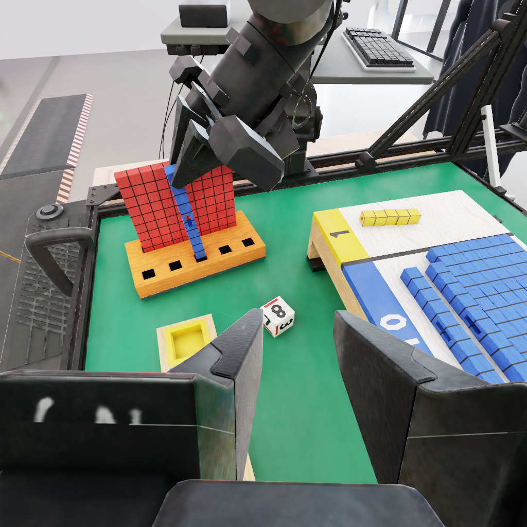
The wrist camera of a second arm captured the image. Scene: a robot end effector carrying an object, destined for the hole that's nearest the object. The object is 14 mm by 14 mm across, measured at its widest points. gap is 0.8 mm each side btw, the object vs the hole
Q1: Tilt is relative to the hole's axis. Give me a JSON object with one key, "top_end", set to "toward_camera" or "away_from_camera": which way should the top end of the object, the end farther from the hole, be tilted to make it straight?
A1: {"top_end": "away_from_camera"}

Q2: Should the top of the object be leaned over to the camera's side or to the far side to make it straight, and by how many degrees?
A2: To the far side, 4 degrees.

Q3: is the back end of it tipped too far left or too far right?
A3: left
